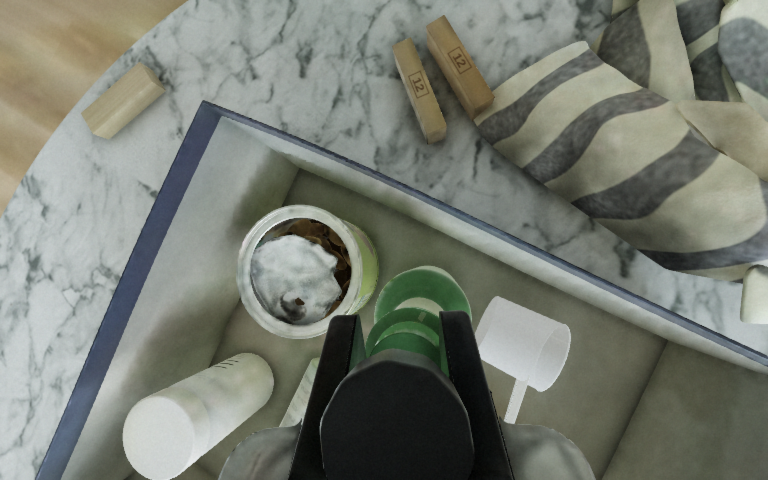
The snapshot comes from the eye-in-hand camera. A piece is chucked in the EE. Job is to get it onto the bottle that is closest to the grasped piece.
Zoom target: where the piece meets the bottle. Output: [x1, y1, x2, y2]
[280, 220, 540, 480]
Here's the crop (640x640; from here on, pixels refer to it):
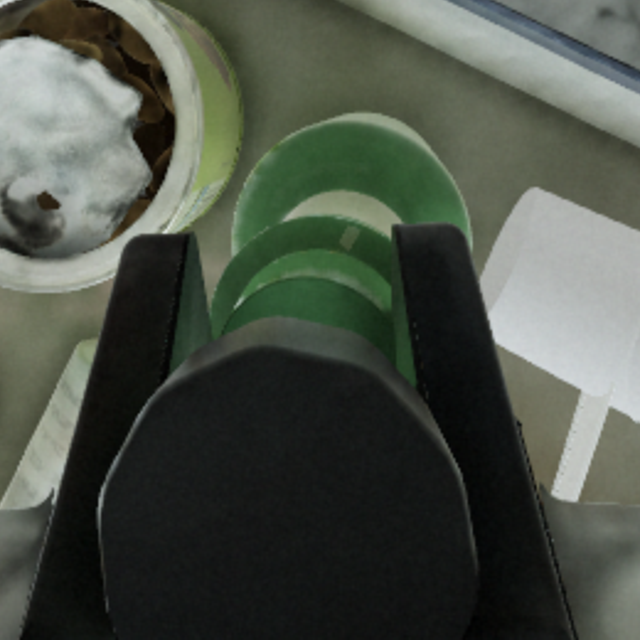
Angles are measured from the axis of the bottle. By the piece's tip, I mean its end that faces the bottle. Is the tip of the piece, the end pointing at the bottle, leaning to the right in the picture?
No
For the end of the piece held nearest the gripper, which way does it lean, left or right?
right
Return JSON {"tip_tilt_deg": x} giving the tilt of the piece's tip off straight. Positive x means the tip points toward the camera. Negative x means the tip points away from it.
{"tip_tilt_deg": -7}
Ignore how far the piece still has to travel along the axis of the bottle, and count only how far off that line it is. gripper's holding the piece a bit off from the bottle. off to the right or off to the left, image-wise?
to the right
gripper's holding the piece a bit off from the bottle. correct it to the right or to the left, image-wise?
to the left
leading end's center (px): [292, 470]
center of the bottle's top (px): [308, 376]
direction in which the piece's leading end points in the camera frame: [0.10, 0.17, 0.98]
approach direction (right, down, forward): [0.16, 0.06, 0.98]
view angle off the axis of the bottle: 19°
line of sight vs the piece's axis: 17°
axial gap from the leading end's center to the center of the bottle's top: 22 mm
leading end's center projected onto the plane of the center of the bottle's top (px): [318, 375]
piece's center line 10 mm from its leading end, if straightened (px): [274, 540]
